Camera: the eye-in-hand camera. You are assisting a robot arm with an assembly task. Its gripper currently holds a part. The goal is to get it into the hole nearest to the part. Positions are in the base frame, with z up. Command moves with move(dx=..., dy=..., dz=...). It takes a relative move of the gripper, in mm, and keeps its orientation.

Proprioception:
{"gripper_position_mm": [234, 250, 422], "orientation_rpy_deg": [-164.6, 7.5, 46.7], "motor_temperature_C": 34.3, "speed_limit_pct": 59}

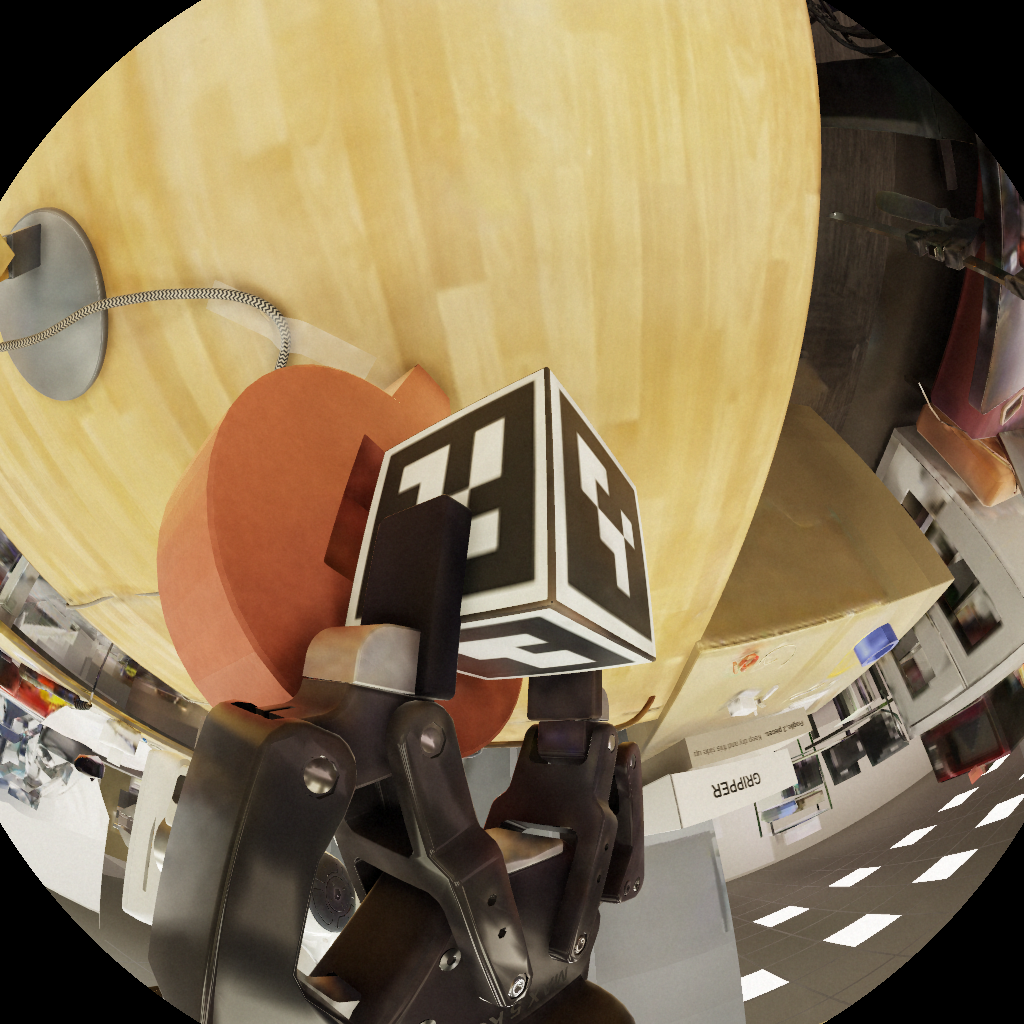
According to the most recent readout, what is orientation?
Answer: [-164.6, 7.5, 46.7]
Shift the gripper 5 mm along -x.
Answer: move(dx=-5, dy=0, dz=0)
